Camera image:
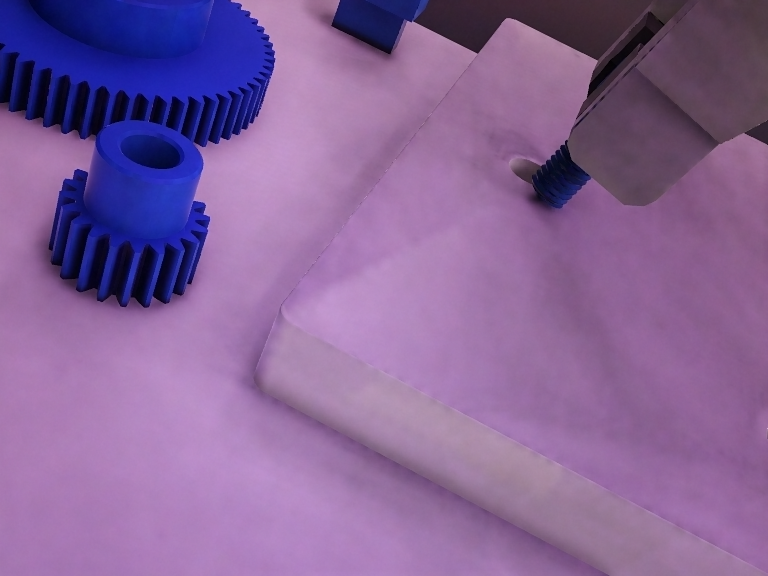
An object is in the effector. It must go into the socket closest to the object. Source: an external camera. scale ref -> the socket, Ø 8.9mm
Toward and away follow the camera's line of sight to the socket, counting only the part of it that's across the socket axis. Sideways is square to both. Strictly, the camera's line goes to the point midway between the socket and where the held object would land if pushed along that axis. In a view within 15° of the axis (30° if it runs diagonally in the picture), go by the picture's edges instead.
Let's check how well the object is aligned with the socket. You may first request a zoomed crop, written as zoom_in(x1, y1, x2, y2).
zoom_in(470, 160, 600, 290)
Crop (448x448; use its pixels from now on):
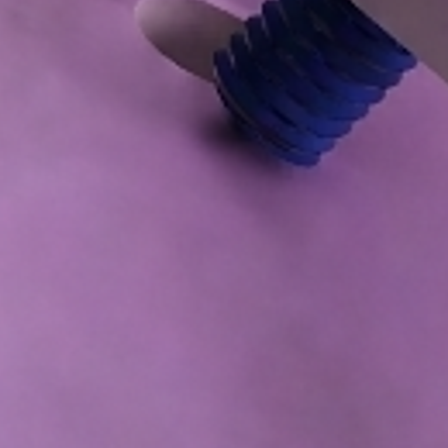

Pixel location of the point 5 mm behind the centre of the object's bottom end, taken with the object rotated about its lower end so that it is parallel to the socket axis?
[304, 36]

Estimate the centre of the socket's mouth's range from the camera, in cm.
19.7 cm

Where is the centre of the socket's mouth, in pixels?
[210, 40]

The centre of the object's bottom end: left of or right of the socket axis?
Right

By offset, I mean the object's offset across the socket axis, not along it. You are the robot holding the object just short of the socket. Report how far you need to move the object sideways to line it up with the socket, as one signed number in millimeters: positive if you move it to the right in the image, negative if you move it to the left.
-4.4 mm

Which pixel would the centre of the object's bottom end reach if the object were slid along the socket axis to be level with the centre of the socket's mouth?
[252, 130]

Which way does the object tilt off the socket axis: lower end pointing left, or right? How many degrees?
Left, 15°

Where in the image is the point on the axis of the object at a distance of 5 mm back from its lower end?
[325, 49]

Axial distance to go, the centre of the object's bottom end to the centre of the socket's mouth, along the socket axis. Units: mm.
1.3 mm

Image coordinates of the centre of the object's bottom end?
[263, 111]

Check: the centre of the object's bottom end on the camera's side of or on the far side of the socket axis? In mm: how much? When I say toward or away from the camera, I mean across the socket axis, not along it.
Camera's side, 7.6 mm

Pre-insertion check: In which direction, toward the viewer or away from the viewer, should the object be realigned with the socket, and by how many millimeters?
Away from the viewer, 7.6 mm
